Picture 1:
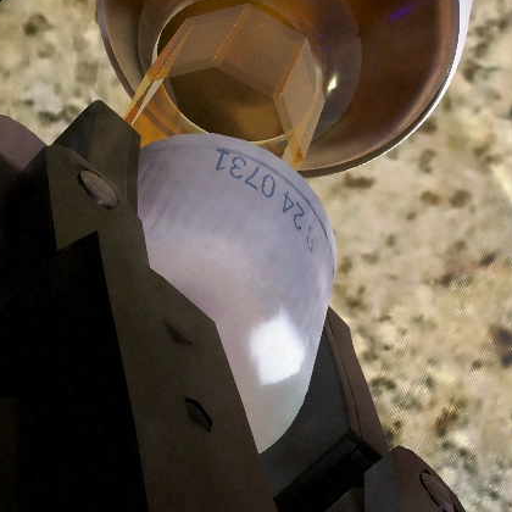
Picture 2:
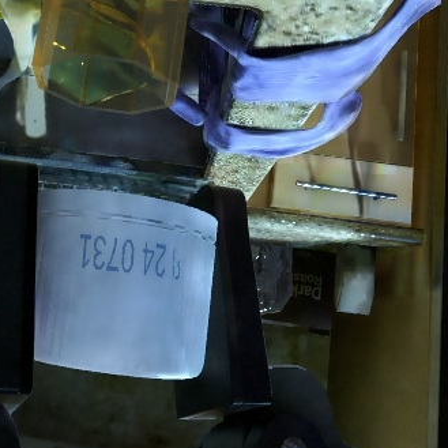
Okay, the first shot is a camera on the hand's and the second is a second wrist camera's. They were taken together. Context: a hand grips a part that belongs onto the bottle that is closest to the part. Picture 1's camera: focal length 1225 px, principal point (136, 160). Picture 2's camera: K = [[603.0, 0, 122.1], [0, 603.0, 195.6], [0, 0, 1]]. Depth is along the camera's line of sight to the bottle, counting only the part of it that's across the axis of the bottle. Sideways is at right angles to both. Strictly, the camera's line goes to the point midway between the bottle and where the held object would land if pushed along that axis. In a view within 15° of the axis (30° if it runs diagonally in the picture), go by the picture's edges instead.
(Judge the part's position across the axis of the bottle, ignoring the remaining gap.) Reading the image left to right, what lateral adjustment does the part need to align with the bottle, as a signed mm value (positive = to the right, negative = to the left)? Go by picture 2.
-6.3 mm
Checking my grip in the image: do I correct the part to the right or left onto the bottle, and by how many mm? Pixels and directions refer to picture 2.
Left, 6.3 mm
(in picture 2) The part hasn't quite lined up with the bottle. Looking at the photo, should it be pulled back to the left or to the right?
It should be pulled back to the left.
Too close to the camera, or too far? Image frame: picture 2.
Too far.
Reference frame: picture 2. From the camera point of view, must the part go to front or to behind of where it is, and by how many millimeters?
To front, 1.3 mm
